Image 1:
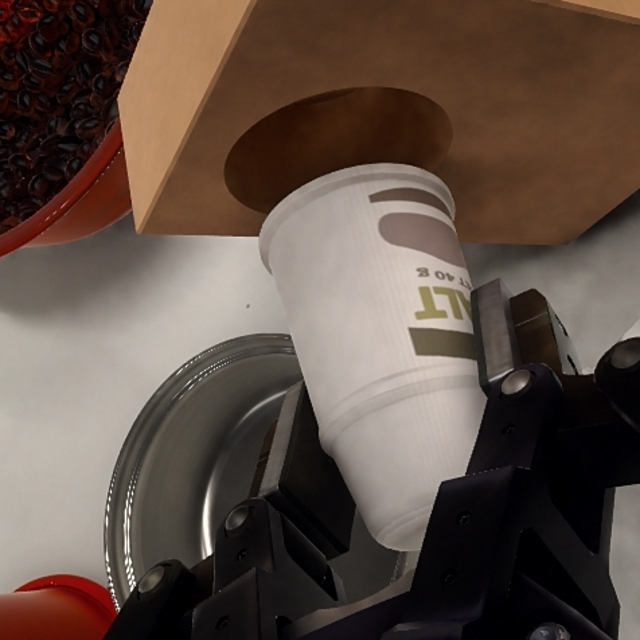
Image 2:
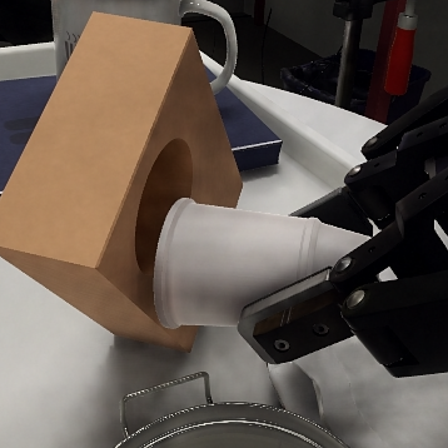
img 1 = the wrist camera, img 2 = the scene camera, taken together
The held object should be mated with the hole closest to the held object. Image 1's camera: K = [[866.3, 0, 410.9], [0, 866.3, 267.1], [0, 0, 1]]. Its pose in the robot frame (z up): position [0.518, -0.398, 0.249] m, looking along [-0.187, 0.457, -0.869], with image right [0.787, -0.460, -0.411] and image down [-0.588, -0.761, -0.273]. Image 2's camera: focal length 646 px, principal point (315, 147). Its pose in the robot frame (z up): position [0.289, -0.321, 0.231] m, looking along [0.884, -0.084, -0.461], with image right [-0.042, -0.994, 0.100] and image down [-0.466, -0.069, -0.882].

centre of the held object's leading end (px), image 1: (357, 227)
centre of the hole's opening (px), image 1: (340, 159)
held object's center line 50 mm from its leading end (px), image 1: (416, 425)
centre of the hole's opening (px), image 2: (166, 206)
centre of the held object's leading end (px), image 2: (176, 261)
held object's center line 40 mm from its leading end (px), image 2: (287, 271)
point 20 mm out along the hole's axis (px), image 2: (219, 217)
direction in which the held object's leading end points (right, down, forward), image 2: [-0.99, -0.06, 0.12]
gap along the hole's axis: 7.0 mm
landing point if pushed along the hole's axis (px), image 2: (158, 257)
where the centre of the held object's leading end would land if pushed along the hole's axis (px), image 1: (350, 201)
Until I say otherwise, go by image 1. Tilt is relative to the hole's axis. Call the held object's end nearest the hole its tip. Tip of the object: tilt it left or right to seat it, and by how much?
Right by 2.0°
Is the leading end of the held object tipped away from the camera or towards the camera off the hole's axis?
away
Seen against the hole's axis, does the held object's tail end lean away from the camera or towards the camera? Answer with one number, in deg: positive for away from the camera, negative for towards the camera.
-6.9
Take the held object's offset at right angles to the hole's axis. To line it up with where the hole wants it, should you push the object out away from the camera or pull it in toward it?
Pull in
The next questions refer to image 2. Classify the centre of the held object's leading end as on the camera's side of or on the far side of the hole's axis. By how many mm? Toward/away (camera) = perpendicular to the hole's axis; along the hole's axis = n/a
far side, 5.0 mm
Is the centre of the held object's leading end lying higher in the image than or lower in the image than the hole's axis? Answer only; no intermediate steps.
lower
